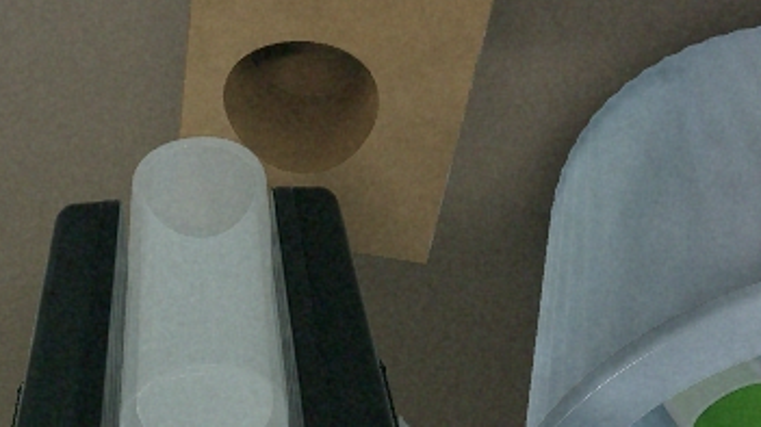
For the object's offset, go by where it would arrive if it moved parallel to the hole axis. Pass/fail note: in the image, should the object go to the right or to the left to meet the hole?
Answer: To the right
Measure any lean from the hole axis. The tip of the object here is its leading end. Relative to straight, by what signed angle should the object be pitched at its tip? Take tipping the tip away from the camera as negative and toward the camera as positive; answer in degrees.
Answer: +2°
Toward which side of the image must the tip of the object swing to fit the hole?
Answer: Right
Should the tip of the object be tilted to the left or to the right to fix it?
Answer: The tip should be tilted to the right.
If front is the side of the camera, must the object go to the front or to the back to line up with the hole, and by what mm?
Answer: To the front, 12.4 mm.
